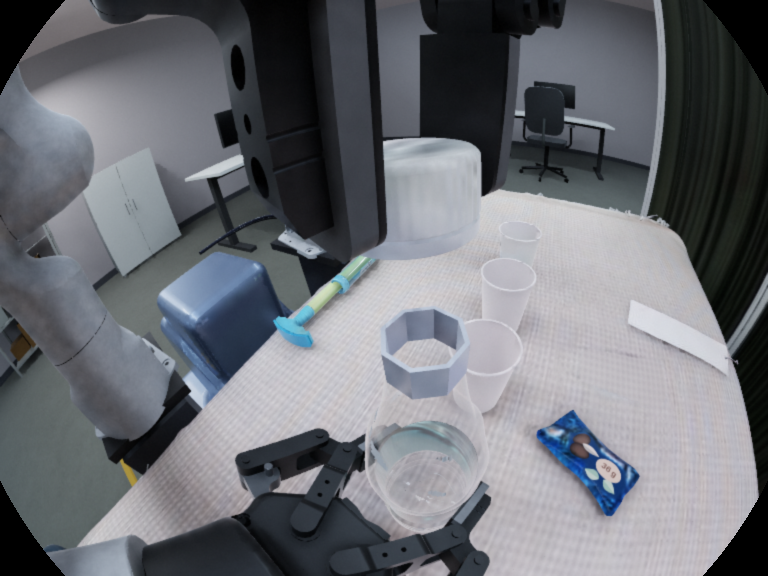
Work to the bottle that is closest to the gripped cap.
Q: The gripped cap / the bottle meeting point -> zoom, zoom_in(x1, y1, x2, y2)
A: zoom_in(190, 100, 580, 490)
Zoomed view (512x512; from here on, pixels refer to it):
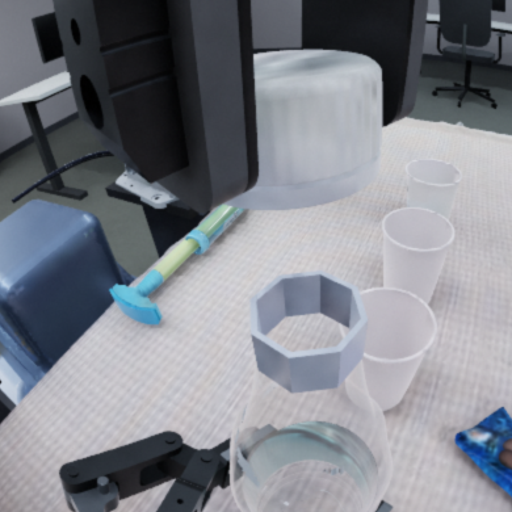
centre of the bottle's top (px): (306, 309)
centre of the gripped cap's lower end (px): (286, 162)
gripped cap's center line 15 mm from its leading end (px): (276, 74)
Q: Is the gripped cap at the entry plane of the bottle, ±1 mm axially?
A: no
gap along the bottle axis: 33.2 mm
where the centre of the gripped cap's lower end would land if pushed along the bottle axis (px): (297, 303)
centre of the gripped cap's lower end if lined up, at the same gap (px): (298, 167)
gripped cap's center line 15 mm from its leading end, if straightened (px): (277, 75)
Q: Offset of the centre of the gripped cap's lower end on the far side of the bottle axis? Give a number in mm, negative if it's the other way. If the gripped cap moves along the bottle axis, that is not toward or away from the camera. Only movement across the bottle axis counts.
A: 2.0
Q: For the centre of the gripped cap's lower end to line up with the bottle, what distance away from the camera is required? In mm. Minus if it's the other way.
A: -2.0
